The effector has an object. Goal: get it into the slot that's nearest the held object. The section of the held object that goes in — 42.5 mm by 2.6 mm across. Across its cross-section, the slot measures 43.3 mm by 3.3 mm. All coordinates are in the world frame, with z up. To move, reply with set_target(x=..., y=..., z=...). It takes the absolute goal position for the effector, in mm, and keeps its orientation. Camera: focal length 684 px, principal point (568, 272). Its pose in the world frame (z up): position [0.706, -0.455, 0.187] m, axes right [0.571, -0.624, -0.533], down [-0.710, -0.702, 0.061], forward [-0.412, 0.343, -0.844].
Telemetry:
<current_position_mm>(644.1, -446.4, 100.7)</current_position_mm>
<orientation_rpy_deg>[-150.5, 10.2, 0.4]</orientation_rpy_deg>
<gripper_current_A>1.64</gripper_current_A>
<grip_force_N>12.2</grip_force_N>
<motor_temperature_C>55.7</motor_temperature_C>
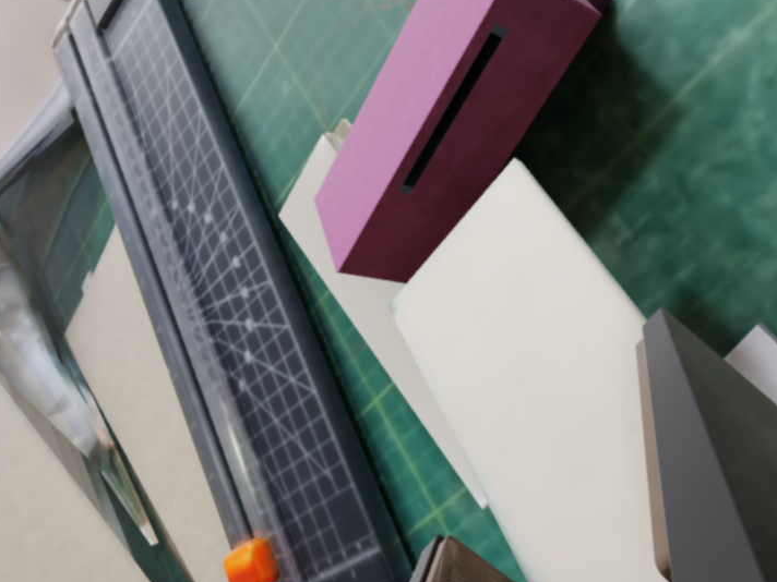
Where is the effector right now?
(644.1, -446.4, 100.7)
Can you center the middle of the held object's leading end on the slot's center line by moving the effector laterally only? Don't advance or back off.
set_target(x=655.2, y=-448.0, z=96.0)
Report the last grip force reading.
12.2 N
